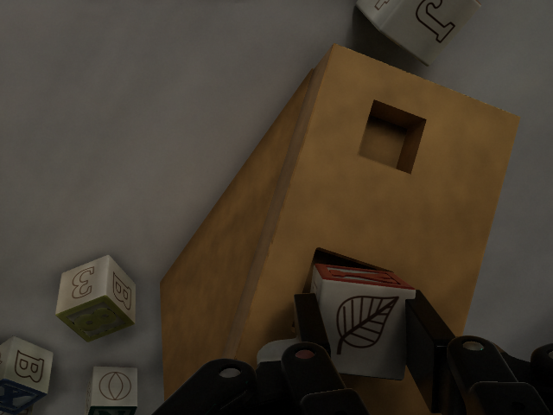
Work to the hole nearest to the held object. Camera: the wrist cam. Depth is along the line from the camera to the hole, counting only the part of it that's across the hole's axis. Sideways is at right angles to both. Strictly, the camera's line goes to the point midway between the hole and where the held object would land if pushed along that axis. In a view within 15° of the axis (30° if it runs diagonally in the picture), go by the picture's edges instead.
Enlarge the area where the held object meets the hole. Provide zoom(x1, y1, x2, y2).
zoom(260, 210, 460, 410)
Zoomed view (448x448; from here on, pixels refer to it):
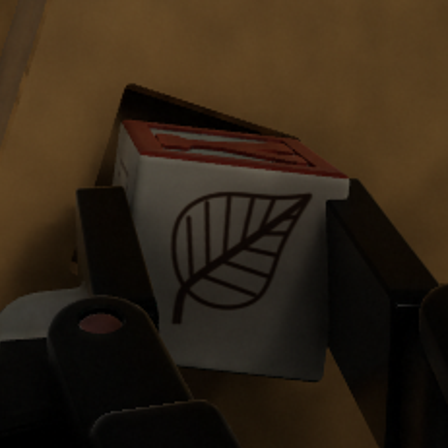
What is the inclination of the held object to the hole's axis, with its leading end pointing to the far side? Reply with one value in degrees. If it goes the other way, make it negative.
6
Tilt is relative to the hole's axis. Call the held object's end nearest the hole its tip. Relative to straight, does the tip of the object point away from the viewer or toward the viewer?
away
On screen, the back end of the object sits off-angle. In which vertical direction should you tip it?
Up
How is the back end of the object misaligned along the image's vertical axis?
Tilted down
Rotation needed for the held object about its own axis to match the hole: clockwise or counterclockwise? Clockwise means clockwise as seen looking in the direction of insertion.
clockwise
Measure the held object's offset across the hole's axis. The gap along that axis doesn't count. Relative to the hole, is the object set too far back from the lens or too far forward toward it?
Too far back from the lens, 0.9 mm.
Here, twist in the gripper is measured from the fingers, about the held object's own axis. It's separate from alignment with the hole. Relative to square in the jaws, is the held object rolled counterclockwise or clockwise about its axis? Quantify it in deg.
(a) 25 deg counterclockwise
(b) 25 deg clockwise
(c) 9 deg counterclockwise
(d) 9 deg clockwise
d
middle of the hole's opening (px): (188, 204)
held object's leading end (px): (198, 217)
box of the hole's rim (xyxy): [67, 81, 302, 326]
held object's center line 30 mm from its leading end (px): (232, 269)
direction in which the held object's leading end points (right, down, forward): [-0.02, -0.05, 1.00]
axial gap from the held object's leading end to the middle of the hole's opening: 4.7 mm
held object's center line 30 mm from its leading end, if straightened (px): (266, 245)
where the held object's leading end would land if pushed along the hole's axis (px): (189, 213)
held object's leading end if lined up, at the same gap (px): (196, 207)
